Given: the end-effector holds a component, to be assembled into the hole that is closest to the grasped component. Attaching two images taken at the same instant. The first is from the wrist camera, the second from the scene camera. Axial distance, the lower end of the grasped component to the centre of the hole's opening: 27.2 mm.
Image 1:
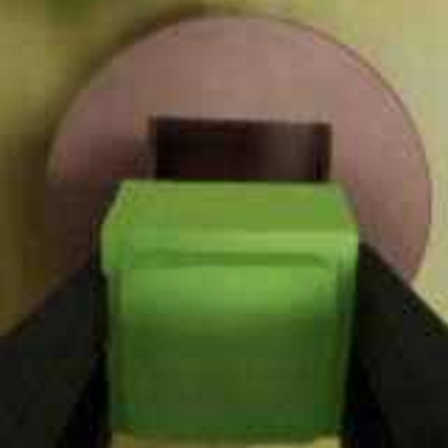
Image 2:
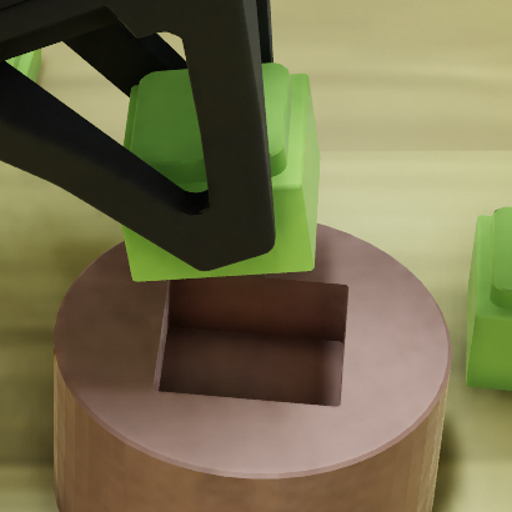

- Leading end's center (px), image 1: (230, 280)
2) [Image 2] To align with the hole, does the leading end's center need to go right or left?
Right
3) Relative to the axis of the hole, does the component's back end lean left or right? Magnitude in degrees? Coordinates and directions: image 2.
Left, 10 degrees
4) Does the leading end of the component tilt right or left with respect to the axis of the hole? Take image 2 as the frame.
Right
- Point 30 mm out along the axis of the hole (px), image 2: (261, 209)
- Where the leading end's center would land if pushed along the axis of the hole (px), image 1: (234, 241)
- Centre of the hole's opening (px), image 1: (236, 211)
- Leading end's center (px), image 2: (228, 218)
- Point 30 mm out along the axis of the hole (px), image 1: (232, 248)
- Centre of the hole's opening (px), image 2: (252, 336)
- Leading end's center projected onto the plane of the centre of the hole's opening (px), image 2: (221, 333)
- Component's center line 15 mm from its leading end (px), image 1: (228, 328)
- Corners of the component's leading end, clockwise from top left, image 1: (122, 179), (341, 183), (329, 369), (128, 364)
